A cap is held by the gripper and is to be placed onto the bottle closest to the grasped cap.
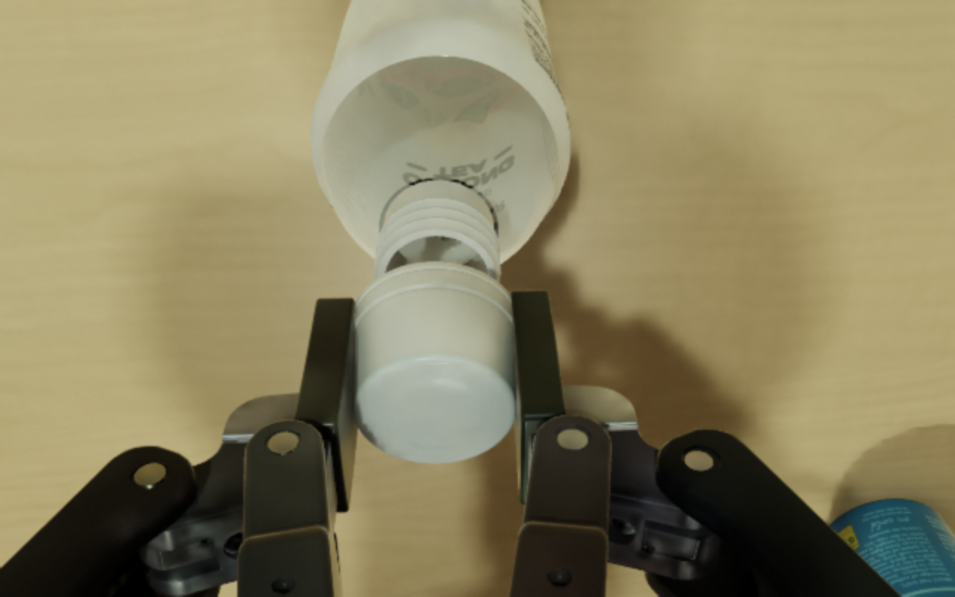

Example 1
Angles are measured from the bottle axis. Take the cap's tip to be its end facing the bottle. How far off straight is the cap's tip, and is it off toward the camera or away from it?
8°, toward the camera
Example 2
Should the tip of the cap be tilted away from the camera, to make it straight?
Yes
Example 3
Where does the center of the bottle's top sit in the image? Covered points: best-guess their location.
[436, 280]
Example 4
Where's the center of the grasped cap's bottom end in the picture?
[435, 324]
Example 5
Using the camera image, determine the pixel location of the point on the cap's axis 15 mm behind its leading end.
[435, 380]
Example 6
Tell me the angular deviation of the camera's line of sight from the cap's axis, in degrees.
44
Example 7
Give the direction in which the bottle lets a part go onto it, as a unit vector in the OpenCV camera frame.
[-0.02, -0.56, 0.83]
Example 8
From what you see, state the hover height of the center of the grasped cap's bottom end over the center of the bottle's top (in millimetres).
15.2
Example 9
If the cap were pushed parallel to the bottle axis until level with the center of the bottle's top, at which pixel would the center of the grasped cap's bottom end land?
[436, 281]
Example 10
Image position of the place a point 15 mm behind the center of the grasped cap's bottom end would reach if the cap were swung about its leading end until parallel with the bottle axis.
[433, 371]
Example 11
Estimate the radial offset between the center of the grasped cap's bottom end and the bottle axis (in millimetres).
0.1
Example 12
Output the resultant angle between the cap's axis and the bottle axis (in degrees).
8
